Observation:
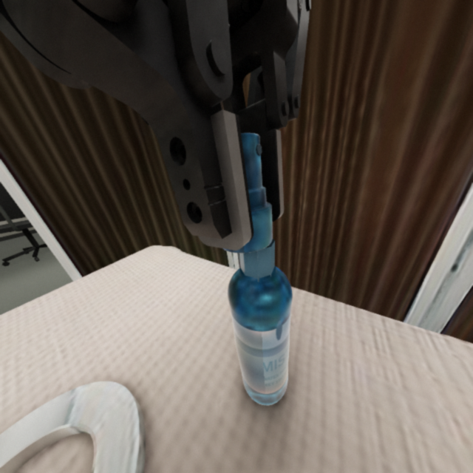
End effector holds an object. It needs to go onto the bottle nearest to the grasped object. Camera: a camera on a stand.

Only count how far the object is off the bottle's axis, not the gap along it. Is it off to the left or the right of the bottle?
left
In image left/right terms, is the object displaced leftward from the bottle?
Yes
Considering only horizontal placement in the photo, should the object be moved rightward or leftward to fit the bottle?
It should be moved rightward.
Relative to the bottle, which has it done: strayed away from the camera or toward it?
toward
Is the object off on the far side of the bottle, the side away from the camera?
No
